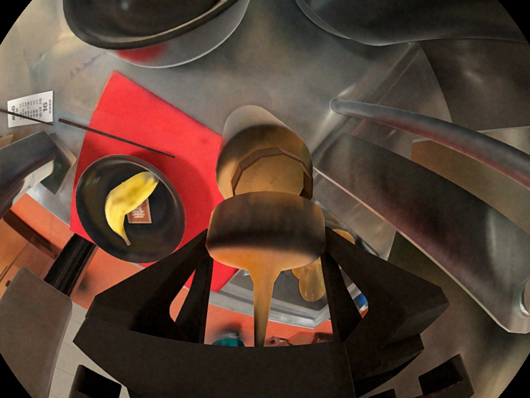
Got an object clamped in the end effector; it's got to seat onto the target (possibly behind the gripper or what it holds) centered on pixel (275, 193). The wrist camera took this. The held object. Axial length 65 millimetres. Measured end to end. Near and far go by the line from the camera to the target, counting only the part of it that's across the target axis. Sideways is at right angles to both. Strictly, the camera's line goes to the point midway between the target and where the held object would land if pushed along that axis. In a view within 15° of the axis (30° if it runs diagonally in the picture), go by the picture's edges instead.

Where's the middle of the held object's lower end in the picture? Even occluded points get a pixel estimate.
[267, 224]

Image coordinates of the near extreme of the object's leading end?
[239, 194]

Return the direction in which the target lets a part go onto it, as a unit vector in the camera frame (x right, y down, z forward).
[-0.21, -0.46, 0.86]

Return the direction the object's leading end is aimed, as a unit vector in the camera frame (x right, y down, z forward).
[0.00, -0.83, 0.56]

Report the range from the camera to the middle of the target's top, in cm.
13.8 cm

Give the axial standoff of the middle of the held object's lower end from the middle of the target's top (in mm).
27.6

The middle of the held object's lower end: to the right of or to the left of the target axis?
Left

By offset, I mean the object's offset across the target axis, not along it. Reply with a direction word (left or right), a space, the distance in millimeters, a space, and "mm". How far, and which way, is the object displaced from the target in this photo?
left 11.9 mm

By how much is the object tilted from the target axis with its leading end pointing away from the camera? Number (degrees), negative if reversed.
-22

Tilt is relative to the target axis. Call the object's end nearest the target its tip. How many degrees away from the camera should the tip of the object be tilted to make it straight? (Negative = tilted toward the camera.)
22°

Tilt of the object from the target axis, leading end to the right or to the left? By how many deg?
20° right

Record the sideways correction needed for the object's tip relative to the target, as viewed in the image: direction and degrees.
Left, 20°
